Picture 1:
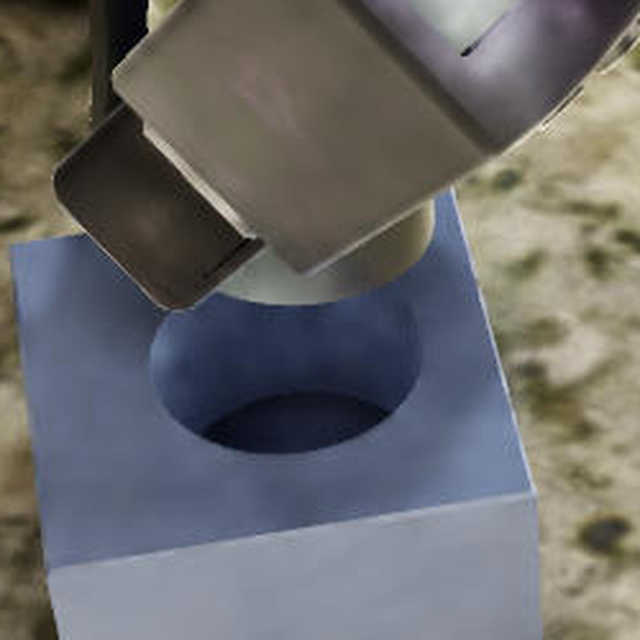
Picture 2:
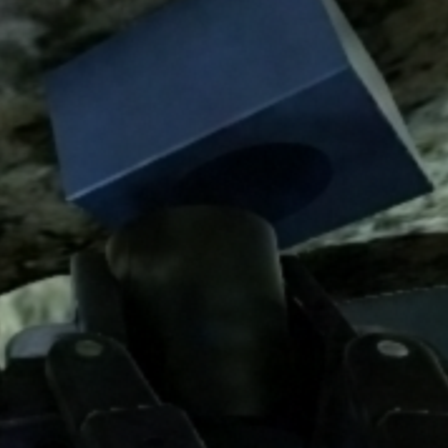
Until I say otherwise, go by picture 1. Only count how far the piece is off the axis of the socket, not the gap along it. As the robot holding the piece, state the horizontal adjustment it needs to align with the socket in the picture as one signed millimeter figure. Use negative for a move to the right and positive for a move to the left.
+3.1 mm
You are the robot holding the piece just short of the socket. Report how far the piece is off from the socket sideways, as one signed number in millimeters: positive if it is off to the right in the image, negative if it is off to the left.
+3.1 mm
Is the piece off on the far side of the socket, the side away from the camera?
Yes
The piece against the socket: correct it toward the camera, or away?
toward the camera
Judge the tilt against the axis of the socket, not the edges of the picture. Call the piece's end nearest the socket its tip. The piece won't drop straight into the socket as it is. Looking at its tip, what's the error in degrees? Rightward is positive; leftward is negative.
-2.7°
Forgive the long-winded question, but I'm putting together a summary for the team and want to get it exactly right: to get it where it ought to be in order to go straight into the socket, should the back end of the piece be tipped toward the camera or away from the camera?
Toward
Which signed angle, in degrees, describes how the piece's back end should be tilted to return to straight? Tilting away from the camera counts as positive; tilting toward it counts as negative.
-7.3°
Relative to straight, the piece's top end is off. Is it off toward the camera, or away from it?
away
